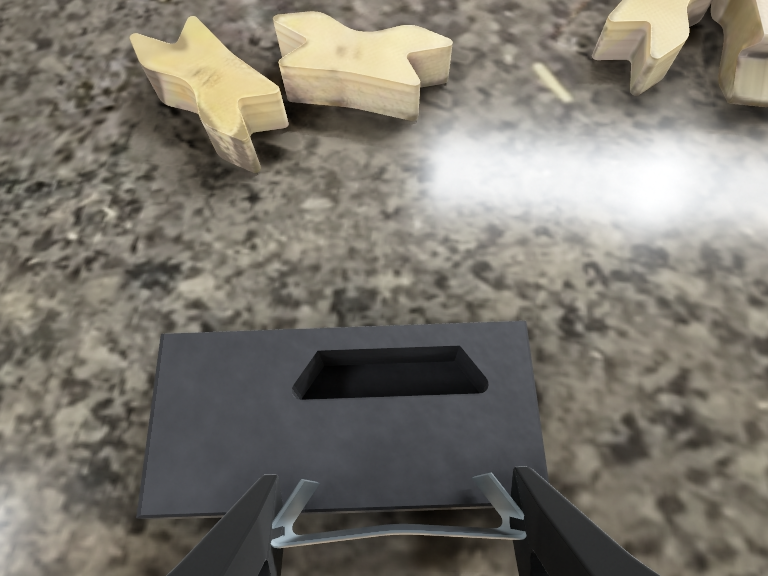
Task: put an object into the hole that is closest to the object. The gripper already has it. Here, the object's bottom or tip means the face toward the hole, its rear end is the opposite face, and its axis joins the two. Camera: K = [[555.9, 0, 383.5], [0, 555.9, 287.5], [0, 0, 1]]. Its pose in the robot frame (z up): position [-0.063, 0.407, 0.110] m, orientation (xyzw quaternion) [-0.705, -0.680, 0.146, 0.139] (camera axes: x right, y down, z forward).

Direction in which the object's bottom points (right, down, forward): [0.01, 0.35, 0.94]
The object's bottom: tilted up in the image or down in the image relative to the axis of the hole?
Up
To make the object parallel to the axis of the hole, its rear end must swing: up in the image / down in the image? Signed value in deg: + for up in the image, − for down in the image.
3
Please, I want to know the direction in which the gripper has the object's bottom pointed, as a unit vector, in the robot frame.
[-0.05, 0.00, -1.00]
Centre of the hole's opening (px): [389, 371]
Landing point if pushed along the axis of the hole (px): [396, 507]
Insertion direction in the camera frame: [0.02, 0.40, 0.92]
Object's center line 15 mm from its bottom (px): [397, 508]
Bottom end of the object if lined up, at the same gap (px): [389, 369]
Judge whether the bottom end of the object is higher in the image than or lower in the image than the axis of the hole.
Lower
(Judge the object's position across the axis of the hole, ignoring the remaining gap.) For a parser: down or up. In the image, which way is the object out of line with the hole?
down
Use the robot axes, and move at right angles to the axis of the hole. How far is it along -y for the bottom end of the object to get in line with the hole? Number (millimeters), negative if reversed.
0.5
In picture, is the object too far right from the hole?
Yes
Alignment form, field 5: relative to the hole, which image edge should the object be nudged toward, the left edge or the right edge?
Left edge
